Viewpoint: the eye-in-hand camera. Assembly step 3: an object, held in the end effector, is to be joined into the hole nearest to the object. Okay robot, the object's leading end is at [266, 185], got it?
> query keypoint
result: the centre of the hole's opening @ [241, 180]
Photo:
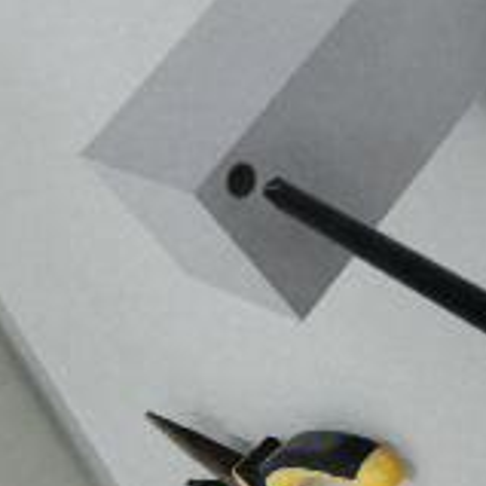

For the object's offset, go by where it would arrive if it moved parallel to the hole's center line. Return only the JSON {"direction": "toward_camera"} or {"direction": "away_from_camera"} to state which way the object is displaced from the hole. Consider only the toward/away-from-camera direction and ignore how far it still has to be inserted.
{"direction": "toward_camera"}

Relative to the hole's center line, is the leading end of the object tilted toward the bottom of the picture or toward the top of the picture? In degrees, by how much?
Up, 6°

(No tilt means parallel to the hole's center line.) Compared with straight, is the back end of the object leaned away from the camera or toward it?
Toward the camera

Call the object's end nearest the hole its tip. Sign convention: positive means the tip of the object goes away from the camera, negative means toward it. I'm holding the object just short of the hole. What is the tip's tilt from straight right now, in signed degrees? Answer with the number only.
9

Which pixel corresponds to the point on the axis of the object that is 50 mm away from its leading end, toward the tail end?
[442, 287]

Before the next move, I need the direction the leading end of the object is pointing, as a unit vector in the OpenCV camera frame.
[-0.46, -0.24, 0.86]

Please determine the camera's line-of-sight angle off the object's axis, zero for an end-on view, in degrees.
30°

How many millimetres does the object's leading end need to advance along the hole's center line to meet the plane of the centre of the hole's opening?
10 mm

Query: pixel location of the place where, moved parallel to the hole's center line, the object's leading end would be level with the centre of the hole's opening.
[226, 173]
